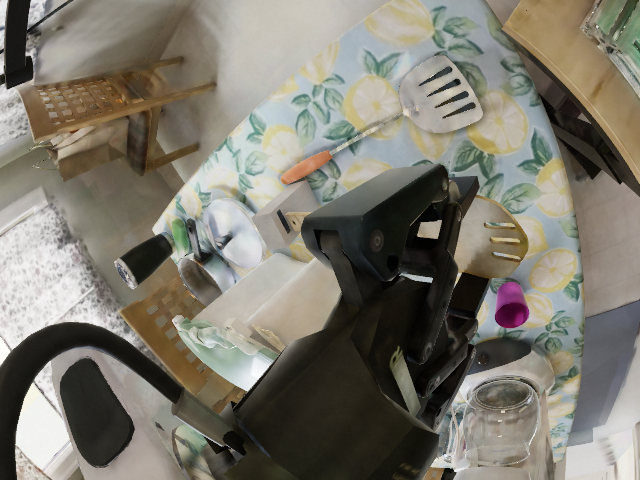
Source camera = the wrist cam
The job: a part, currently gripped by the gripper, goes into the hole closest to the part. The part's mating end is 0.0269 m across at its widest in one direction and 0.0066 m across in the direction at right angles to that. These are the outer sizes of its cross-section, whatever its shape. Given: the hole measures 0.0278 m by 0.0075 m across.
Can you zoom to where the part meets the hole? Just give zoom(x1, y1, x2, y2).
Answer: zoom(240, 150, 340, 250)
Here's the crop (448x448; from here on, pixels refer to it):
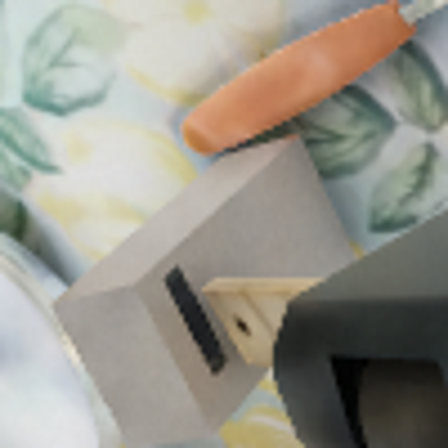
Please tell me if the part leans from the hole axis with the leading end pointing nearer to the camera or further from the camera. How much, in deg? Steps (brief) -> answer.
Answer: If it were straight, the part would be seen about 51° from end-on
It's seen about 26° from end-on
Its tail end leans 51 - 26 = 25° nearer to the camera, so its leading end points further from the camera
=> Further, 25 degrees
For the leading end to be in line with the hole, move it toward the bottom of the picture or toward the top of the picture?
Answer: Up
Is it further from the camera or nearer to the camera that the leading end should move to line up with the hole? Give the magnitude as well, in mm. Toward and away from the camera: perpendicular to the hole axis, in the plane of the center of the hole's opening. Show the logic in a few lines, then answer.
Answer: Leading end at (231, 320), hole at (196, 321)
Gap along the axis ≈ 6.2 mm
Pushed straight in, it lands at (214, 324)
Its miss has a component of 17.1 px further from the camera
Scale that way ≈ 2.25 px/mm
Offset = 17.1 / 2.25 = 7.6 mm
=> Nearer, 7.6 mm
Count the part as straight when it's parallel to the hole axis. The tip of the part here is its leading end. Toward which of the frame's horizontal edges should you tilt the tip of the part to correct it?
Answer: Toward the bottom edge
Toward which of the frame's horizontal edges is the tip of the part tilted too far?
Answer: Toward the top edge
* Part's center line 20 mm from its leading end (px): (264, 323)
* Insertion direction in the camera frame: [-0.82, 0.11, 0.56]
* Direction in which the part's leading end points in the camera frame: [-0.53, -0.09, 0.84]
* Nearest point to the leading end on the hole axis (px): (213, 317)
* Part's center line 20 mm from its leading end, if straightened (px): (286, 309)
